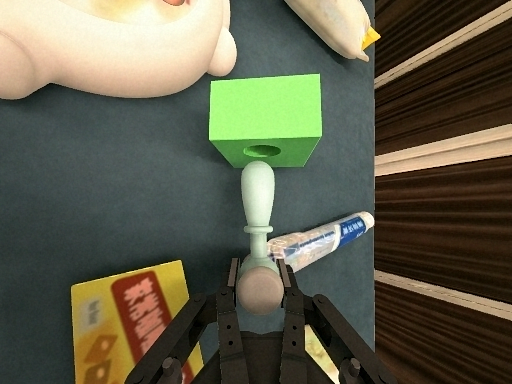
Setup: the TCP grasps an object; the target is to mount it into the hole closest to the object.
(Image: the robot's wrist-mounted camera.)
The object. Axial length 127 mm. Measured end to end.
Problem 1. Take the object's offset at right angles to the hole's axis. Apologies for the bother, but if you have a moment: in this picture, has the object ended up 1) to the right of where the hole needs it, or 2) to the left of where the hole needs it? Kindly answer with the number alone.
2
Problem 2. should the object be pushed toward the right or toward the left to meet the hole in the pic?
toward the right
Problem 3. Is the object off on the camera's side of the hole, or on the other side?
the other side
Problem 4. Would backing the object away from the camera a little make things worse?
Yes
